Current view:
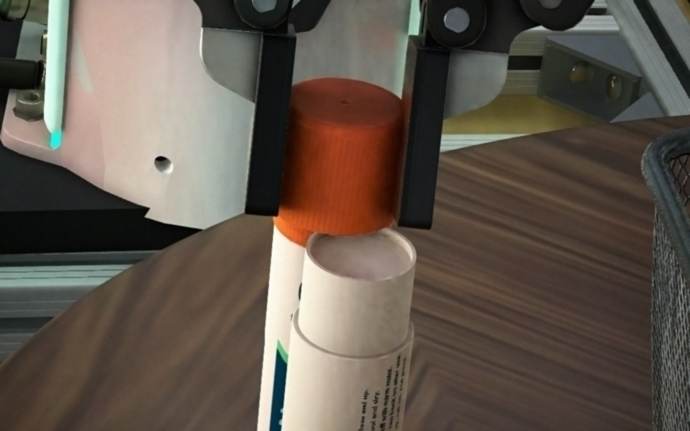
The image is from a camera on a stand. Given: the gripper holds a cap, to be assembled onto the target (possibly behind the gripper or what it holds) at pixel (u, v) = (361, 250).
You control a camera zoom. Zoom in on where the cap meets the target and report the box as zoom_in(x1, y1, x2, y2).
zoom_in(180, 10, 520, 350)
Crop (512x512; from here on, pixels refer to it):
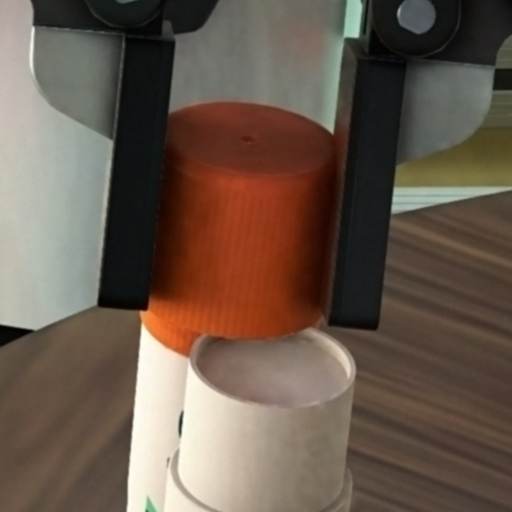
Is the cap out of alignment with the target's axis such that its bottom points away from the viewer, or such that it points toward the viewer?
Toward
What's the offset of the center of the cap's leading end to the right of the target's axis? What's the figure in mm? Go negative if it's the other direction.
-7.2
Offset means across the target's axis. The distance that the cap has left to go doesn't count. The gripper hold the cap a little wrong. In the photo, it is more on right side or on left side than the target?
Left side
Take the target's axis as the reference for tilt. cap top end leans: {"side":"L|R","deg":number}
{"side":"R","deg":2}
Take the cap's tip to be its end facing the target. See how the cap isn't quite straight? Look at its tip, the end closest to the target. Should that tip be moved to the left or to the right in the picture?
Right
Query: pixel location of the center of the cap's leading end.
[228, 294]
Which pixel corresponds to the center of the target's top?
[272, 362]
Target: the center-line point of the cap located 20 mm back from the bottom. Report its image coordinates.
[245, 167]
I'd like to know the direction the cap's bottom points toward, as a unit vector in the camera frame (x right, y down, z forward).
[-0.12, 0.89, 0.45]
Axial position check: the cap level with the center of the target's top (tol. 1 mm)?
No
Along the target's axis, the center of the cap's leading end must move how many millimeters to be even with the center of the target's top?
10.2 mm
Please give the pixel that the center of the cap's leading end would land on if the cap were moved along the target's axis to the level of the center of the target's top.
[222, 355]
